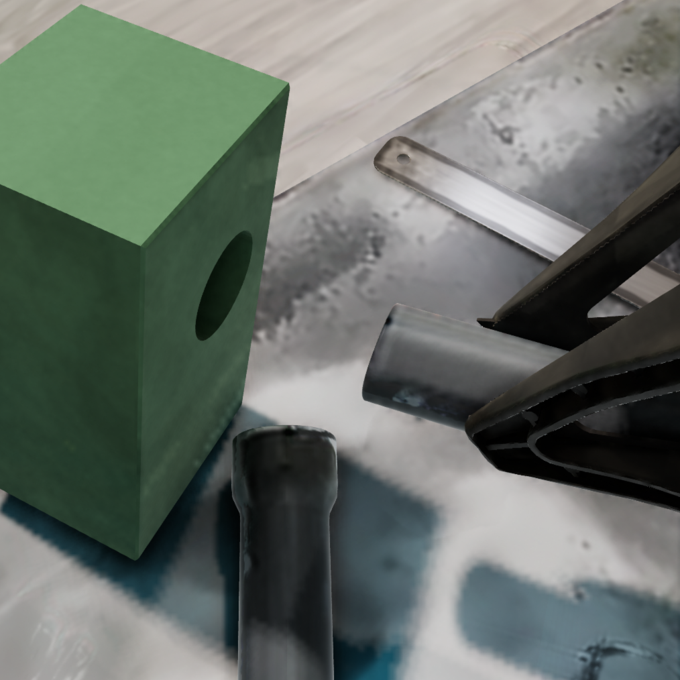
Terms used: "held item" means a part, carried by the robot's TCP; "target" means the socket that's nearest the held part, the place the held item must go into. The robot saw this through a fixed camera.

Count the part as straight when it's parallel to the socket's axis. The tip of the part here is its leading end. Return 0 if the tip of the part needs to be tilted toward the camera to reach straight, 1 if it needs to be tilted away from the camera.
0

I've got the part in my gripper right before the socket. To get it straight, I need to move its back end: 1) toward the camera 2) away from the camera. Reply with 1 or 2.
2

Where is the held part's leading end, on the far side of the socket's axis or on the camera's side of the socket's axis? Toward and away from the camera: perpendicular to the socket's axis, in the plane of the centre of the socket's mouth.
Far side

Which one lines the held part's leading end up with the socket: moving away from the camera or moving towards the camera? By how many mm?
Towards, 3 mm

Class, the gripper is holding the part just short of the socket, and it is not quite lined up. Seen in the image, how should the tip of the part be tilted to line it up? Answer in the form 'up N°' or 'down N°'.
up 7°

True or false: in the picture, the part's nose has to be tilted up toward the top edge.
True

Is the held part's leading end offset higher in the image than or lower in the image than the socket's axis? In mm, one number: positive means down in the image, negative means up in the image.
-1

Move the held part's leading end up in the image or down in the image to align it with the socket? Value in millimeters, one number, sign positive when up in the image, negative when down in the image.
-1
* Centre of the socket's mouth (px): (224, 286)
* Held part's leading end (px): (377, 350)
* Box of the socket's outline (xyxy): [195, 230, 252, 340]
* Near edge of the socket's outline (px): (208, 279)
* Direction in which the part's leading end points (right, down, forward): [-0.92, -0.28, 0.27]
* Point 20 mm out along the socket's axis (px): (306, 322)
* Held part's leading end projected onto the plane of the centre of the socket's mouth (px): (229, 285)
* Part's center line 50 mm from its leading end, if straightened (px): (605, 451)
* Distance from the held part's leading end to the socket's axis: 3 mm
